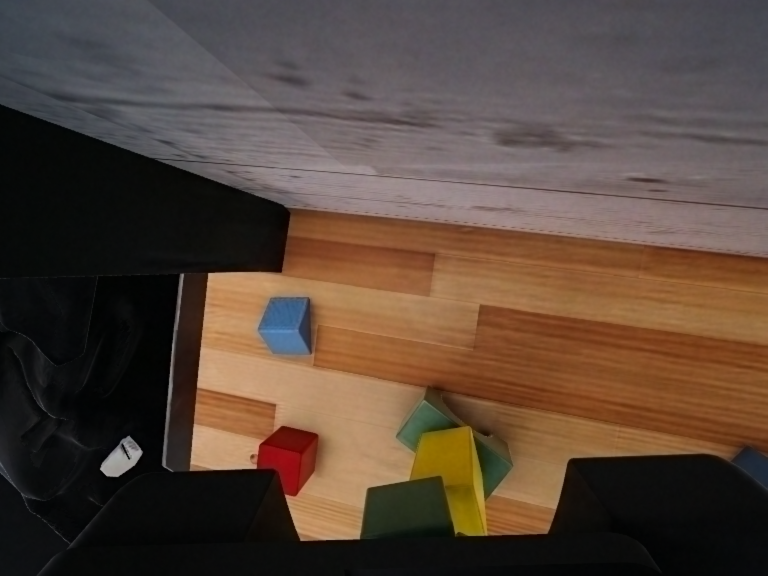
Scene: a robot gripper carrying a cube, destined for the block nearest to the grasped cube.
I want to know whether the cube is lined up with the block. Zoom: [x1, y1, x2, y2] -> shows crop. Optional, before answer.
[310, 336, 550, 576]
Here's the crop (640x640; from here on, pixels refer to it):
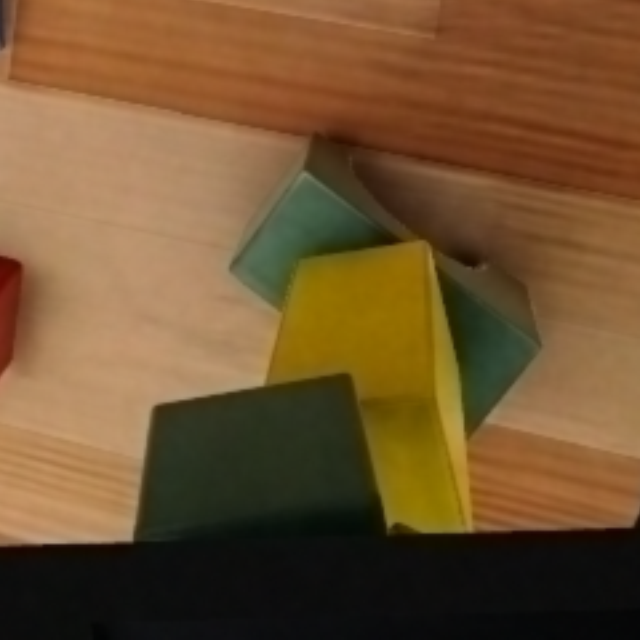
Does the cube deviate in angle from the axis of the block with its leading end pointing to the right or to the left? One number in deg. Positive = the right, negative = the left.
-10
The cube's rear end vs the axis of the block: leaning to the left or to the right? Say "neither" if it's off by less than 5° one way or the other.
Right
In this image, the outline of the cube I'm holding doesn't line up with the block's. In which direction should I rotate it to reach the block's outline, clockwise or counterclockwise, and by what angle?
Counterclockwise, 3°.
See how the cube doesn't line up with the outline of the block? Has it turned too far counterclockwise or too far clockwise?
clockwise
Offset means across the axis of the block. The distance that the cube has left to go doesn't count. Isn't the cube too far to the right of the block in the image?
No
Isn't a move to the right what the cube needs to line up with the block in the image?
Yes
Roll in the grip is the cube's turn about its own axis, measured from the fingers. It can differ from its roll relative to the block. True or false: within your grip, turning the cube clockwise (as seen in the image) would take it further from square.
False
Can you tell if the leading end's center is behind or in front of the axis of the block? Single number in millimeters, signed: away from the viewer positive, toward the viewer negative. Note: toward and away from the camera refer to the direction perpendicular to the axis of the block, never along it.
-7.8
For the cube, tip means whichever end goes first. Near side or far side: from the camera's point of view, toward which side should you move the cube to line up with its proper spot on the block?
Far side
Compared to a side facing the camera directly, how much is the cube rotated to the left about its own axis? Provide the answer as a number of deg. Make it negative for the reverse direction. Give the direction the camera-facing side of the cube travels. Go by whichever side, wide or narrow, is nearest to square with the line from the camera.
7
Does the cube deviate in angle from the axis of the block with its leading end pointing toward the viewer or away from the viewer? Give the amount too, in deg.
Away, 3°
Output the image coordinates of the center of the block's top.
(363, 495)
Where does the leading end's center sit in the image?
(269, 483)
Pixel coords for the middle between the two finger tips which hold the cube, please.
(271, 557)
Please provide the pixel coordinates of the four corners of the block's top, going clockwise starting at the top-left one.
(252, 416), (434, 394), (477, 578), (294, 593)
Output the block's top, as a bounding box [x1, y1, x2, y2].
[252, 394, 477, 593]
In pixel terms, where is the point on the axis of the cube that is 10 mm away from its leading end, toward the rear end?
(272, 530)
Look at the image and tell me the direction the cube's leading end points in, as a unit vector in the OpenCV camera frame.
[0.03, -0.02, 1.00]
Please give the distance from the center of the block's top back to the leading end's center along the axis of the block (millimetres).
14.4 mm
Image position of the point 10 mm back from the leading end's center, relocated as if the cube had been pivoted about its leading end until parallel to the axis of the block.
(258, 531)
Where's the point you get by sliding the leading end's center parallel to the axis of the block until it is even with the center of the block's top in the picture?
(281, 426)
